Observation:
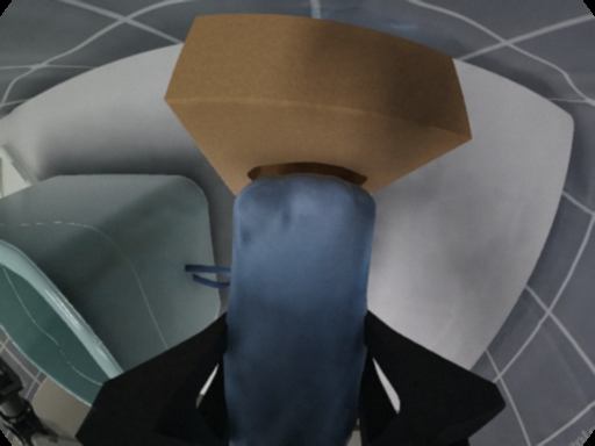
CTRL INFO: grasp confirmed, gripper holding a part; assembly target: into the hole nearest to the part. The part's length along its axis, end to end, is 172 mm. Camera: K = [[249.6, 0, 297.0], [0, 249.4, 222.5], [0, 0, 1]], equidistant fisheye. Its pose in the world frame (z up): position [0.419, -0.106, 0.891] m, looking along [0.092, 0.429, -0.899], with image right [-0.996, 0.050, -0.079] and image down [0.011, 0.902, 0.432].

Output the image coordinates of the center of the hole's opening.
[307, 180]
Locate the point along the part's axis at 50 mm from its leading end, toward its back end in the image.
[299, 309]
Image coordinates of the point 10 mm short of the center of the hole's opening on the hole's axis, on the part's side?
[305, 200]
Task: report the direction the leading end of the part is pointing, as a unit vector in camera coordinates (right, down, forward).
[0.05, -0.99, 0.11]
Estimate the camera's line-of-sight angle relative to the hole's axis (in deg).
75°
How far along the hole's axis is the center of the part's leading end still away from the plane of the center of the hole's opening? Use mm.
6.6 mm
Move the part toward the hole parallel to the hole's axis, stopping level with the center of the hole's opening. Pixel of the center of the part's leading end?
[306, 168]
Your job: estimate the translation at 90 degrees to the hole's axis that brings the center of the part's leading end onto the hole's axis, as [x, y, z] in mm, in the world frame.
[0.7, 9.4, -15.5]
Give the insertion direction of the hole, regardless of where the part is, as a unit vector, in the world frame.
[-0.06, -0.85, -0.52]
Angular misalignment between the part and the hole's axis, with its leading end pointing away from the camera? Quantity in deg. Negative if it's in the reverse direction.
1
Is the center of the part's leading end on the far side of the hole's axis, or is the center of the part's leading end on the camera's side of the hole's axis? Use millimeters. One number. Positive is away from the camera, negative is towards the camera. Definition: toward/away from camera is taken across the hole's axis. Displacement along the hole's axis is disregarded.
-18.1
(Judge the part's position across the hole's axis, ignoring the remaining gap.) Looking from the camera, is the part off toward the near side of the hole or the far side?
Near side
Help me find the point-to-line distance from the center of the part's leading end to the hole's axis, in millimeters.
18.1 mm
